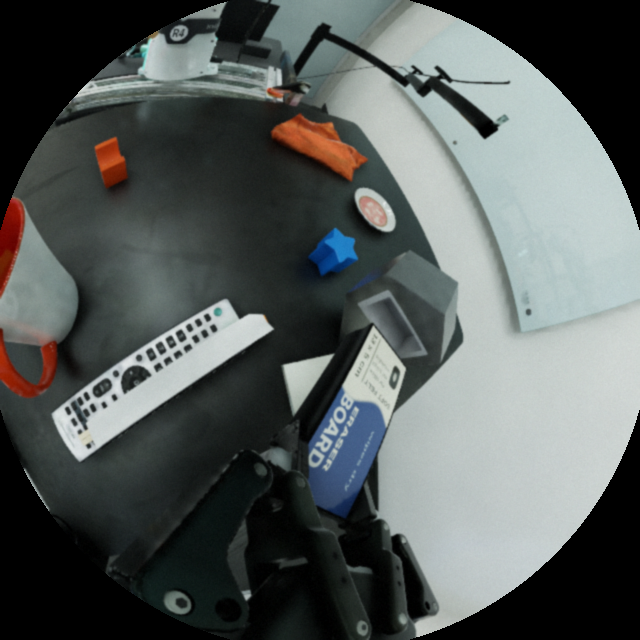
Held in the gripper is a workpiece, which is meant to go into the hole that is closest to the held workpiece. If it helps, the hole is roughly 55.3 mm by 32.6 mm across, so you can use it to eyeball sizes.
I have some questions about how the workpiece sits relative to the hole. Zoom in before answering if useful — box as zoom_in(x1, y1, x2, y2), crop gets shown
zoom_in(250, 260, 510, 520)
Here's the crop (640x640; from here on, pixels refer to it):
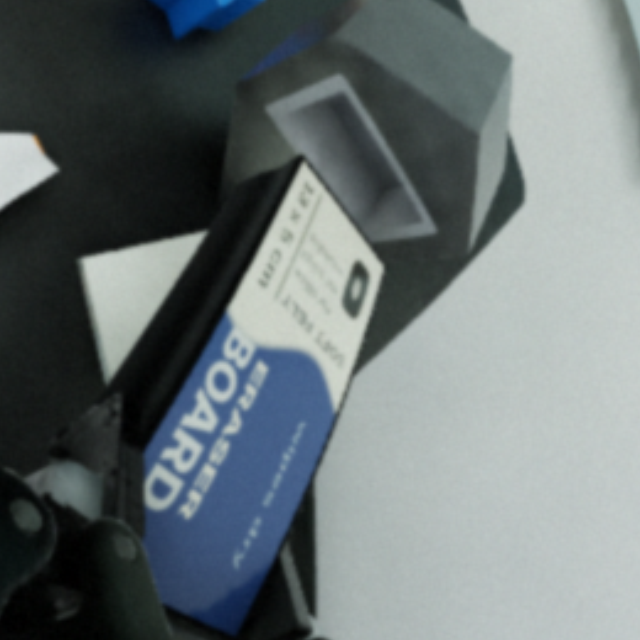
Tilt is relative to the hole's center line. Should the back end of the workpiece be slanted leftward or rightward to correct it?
It should be slanted leftward.
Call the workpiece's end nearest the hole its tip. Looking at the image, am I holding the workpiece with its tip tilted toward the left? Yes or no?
Yes
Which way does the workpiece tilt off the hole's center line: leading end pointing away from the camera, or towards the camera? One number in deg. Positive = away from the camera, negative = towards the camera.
+9.9
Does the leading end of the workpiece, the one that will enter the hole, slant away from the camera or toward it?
away
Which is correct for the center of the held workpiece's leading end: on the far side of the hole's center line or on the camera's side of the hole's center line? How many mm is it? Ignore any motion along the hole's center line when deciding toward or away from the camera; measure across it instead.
far side, 6.4 mm
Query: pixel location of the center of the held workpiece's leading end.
(314, 224)
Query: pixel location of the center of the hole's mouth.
(351, 168)
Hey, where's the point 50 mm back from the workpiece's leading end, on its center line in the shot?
(260, 343)
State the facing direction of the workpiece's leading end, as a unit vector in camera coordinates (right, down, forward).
[0.45, -0.57, 0.69]
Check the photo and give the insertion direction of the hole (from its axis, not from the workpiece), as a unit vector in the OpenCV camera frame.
[0.63, -0.58, 0.52]
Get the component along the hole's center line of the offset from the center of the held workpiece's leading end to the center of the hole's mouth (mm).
23.6 mm
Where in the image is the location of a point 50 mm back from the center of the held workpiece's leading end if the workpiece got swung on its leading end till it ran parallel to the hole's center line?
(225, 336)
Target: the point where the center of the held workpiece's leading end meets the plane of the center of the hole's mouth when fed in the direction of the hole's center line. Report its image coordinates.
(346, 180)
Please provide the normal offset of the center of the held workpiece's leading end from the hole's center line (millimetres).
6.5 mm
